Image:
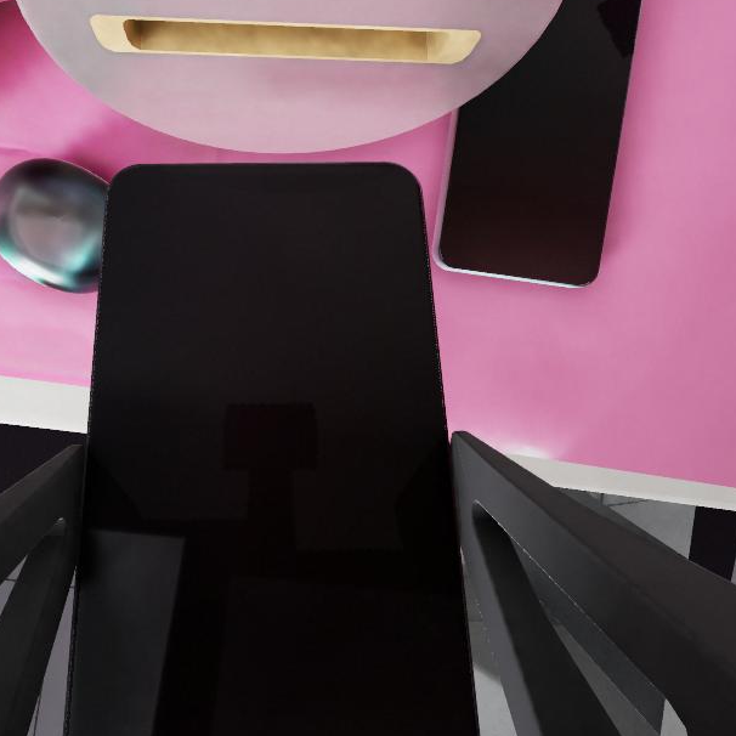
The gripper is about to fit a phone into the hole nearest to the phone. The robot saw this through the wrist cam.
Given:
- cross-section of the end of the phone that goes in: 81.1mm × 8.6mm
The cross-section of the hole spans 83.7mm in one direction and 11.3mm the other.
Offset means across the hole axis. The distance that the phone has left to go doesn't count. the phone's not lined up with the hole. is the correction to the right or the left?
to the right
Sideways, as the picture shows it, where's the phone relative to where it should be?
Too far left
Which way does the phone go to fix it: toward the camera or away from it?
Toward the camera, 7.1 mm.
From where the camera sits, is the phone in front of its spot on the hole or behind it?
behind
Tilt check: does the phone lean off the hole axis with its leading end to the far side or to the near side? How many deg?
5 degrees to the far side
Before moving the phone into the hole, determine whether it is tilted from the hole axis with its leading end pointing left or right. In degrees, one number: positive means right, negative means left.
0
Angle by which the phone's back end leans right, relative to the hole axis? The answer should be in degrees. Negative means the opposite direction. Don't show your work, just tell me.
0
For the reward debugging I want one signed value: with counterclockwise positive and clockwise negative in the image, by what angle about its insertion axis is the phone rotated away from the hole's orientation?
3°
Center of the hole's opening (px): [288, 41]
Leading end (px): [265, 167]
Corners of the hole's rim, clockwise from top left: [120, 18], [454, 32], [436, 60], [130, 49]
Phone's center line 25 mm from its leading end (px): [266, 256]
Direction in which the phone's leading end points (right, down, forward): [-0.02, -0.97, 0.26]
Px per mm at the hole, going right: 3.8
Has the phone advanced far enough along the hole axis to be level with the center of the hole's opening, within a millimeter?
No
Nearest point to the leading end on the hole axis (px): [290, 154]
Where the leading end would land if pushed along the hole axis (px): [265, 59]
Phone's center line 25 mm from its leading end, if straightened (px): [266, 259]
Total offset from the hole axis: 9.5 mm
